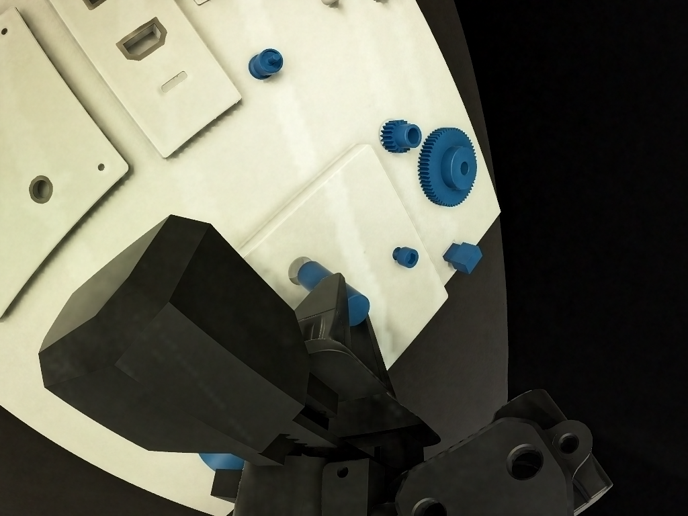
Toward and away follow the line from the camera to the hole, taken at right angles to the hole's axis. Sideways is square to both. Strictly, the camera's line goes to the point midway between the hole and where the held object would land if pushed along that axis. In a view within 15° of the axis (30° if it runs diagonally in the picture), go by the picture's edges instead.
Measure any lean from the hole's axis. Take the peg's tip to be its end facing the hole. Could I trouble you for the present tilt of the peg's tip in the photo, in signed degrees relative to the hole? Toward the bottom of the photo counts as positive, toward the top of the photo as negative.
-5°
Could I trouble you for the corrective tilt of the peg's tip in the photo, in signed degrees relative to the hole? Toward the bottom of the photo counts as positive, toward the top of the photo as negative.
+5°
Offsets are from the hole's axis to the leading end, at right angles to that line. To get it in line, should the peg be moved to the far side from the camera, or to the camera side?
To the camera side, 3 mm.
